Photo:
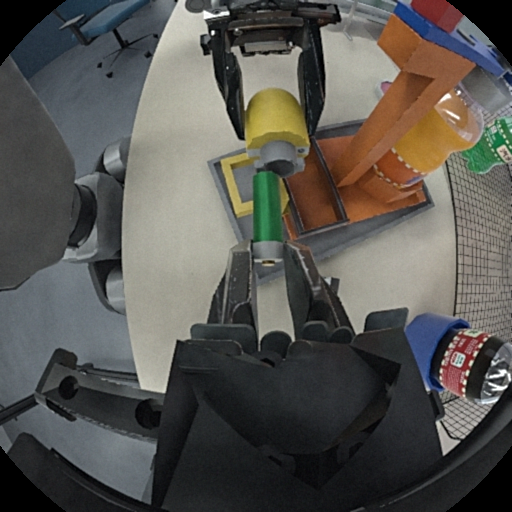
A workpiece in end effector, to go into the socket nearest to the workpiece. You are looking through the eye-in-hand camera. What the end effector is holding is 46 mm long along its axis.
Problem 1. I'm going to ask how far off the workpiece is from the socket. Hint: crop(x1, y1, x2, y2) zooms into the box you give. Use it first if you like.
crop(200, 130, 330, 260)
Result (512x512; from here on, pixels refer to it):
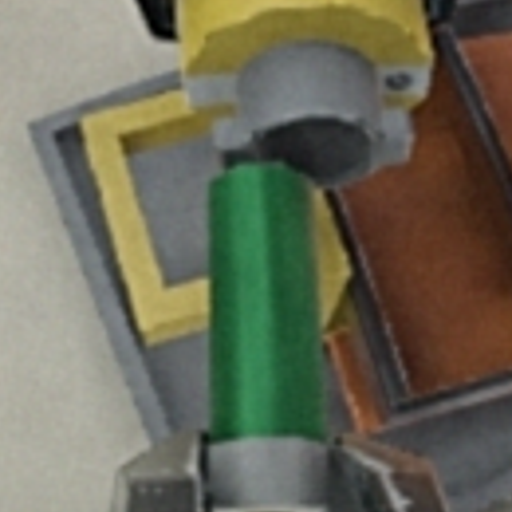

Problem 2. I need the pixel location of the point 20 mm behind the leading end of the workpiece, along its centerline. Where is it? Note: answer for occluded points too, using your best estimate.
[264, 325]

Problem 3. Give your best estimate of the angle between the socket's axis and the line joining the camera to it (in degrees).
59°

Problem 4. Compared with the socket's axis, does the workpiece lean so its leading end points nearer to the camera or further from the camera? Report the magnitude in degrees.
Nearer, 1°

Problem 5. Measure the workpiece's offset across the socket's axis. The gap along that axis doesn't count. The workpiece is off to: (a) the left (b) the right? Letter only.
a

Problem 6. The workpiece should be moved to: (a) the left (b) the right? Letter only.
b

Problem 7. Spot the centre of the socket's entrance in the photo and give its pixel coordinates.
[313, 155]

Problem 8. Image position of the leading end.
[259, 186]

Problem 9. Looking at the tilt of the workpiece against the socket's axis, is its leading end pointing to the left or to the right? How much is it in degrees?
Right, 1°

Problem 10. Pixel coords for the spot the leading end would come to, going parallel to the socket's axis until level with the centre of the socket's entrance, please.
[258, 168]

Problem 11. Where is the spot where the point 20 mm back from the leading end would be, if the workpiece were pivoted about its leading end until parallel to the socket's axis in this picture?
[267, 324]
